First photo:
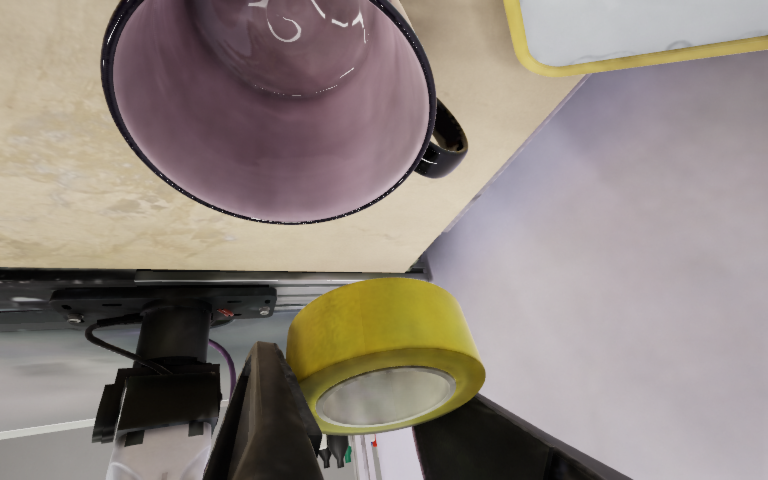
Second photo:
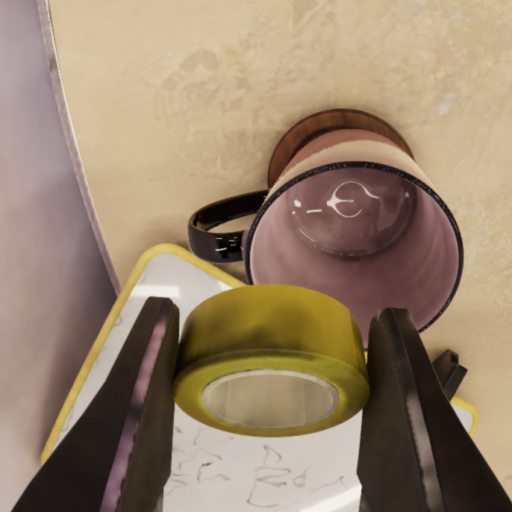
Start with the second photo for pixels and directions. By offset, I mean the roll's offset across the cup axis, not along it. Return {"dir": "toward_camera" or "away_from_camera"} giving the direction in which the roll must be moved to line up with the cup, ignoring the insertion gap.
{"dir": "away_from_camera"}
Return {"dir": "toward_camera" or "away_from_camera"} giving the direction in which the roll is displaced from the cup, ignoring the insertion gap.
{"dir": "toward_camera"}
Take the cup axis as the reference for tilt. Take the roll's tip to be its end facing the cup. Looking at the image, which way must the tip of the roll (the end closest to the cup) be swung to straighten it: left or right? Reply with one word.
right
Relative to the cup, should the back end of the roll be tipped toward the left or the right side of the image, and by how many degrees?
Toward the left side, 9.3 degrees
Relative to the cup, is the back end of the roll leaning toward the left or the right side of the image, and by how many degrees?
Toward the right side, 9.3 degrees
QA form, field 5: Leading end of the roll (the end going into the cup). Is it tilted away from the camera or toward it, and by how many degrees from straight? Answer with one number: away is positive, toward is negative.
-12.4°
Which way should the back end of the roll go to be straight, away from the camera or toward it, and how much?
Toward the camera, 12.4 degrees.
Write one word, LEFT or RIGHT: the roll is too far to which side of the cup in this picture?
LEFT
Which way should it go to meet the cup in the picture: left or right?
Right
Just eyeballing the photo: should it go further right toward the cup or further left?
It should go further right.
